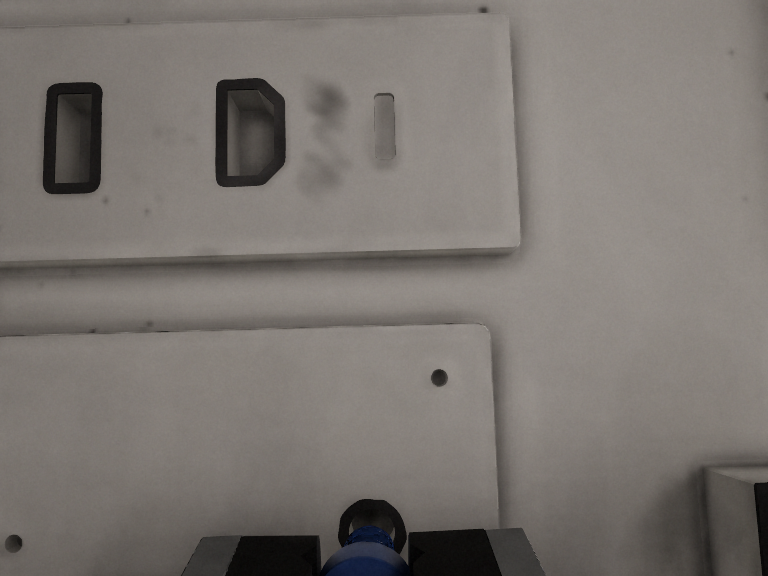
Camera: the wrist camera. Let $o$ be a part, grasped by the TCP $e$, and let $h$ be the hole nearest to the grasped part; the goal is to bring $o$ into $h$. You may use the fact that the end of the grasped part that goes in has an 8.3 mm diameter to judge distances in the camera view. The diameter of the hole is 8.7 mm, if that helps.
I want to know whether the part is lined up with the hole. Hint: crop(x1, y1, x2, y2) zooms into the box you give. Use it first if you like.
crop(310, 436, 450, 576)
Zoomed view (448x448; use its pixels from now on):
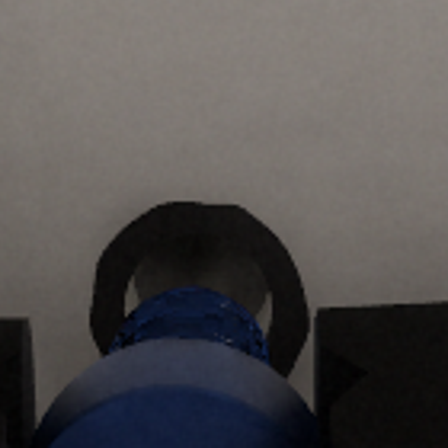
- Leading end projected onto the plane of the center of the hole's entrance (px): (200, 272)
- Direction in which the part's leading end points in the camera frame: [0.00, 0.14, 0.99]
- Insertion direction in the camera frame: [0.01, 0.12, 0.99]
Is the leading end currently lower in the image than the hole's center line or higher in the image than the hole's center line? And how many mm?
Higher, 2.2 mm
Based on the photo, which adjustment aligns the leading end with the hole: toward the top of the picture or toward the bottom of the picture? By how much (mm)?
Down, 2.2 mm
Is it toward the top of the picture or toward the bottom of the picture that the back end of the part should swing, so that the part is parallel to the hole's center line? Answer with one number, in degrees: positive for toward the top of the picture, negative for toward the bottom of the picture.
-1
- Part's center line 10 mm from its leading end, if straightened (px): (183, 429)
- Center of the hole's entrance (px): (198, 310)
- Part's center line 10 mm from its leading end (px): (184, 424)
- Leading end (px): (189, 368)
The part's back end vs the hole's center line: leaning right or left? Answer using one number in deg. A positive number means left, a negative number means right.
0
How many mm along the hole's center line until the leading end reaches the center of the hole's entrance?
Can't tell exactly from nearly end-on: roughly 15 to 29 mm. A side view would settle it.
